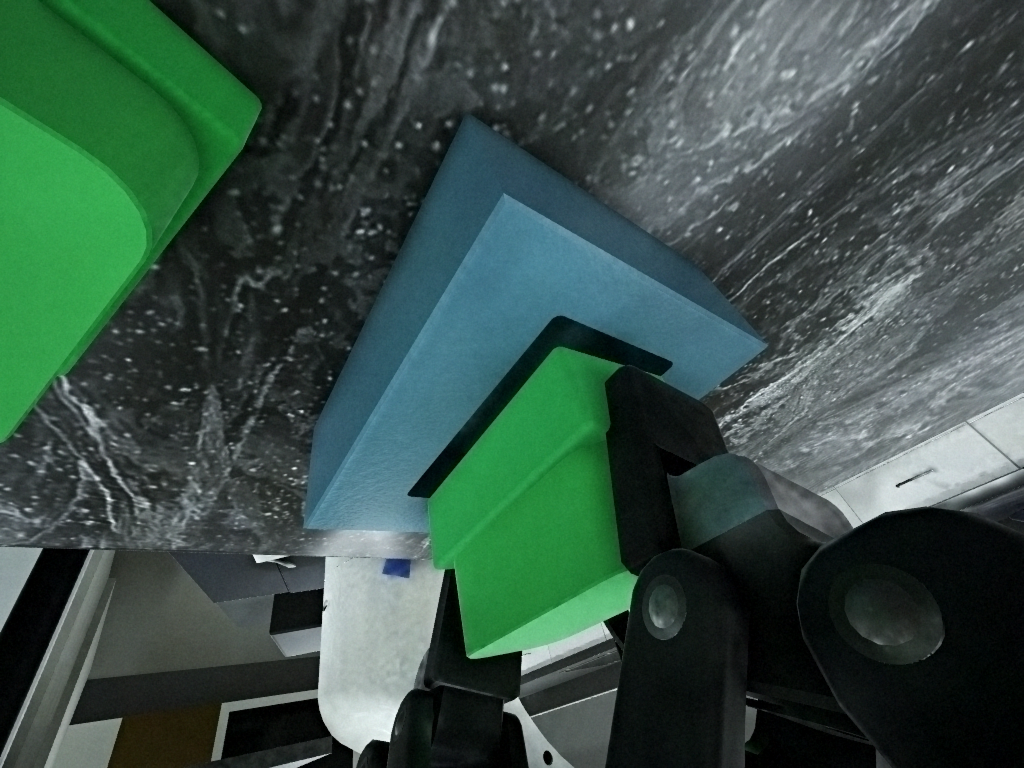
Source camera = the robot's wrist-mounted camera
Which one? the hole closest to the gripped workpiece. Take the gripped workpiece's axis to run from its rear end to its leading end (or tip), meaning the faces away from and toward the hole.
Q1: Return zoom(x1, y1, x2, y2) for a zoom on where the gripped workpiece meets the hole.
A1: zoom(380, 240, 880, 740)
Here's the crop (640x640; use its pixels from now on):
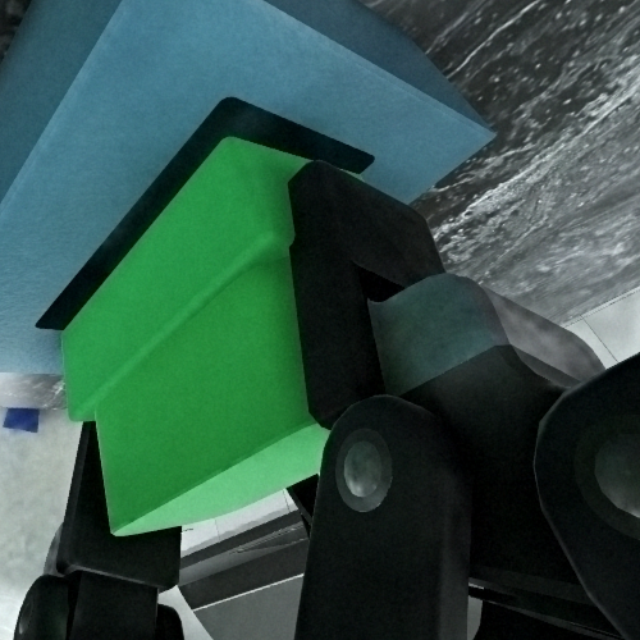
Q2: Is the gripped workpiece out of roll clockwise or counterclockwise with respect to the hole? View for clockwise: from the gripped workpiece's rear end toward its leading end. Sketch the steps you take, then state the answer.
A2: Across its leading end, its midline runs from (125, 253) to (255, 270)
Matched to the hole, that would run from (127, 251) to (253, 272)
So it's rolled about 3° counterclockwise
Final answer: counterclockwise
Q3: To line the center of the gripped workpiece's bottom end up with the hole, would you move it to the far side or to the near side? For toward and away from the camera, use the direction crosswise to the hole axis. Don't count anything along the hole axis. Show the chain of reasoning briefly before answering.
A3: Leading end at (195, 262), hole at (189, 250)
Gap along the axis ≈ 0.7 mm
Pushed straight in, it lands at (194, 259)
Its miss has a component of 10.4 px to the far side
Scale that way ≈ 2.71 px/mm
Offset = 10.4 / 2.71 = 3.8 mm
Final answer: near side
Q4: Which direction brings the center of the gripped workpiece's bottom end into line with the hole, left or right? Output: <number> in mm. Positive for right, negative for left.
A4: -0.4
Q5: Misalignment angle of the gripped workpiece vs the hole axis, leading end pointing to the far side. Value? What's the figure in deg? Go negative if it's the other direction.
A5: -1
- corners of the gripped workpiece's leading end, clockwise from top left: (225, 133), (363, 174), (178, 339), (58, 335)
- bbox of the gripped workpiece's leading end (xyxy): [58, 133, 363, 339]
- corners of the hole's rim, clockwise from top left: (226, 93), (378, 157), (169, 339), (32, 327)
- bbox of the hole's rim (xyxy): [32, 93, 378, 339]
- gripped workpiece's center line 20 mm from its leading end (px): (225, 361)
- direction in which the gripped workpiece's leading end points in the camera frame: [-0.22, -0.75, 0.62]
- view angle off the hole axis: 58°
